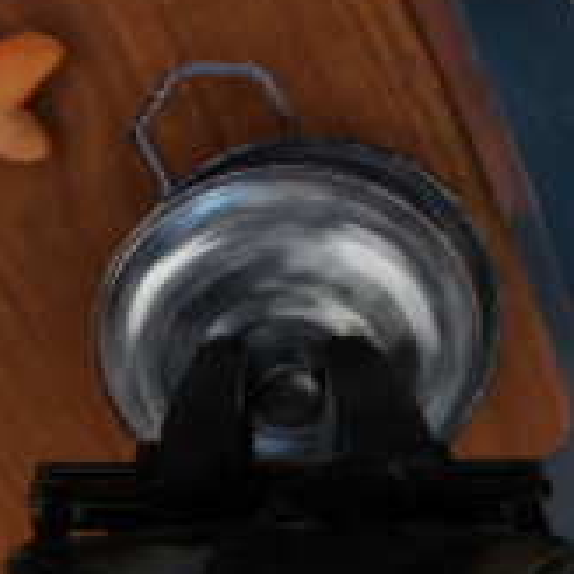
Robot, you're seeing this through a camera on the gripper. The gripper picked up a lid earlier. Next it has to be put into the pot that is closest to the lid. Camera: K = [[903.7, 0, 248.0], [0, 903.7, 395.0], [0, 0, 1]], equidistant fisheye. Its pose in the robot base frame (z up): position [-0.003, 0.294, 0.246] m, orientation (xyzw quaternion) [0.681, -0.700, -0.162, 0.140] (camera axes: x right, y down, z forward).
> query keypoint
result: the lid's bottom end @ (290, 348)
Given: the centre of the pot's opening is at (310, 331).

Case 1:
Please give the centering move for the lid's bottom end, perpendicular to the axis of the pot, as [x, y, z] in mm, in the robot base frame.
[1.1, -5.1, 0.0]
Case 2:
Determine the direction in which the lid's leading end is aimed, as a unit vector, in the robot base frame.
[0.15, -0.01, -0.99]
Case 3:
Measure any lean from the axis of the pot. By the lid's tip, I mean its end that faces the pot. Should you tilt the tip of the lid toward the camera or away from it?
away
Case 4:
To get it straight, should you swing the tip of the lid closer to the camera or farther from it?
farther
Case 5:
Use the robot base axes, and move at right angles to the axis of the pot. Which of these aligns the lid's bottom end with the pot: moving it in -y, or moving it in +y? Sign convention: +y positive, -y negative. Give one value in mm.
-5.1
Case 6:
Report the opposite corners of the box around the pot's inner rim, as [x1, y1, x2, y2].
[120, 142, 494, 494]
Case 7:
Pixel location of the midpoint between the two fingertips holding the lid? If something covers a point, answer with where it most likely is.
(288, 378)
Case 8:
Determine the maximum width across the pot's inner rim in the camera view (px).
375
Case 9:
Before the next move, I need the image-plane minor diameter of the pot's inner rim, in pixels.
351
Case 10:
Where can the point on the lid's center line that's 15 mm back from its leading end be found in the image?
(291, 380)
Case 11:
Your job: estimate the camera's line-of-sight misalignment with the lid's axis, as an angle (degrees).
30.2
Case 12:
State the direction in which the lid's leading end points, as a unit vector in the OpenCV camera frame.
[0.03, -0.55, 0.84]
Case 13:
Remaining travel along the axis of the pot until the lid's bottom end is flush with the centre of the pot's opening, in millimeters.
Can't tell exactly from this far: probably 0 to 20 mm. A closer look would settle it.
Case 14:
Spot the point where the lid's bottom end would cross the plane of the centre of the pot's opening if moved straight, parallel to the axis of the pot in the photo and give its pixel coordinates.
(290, 336)
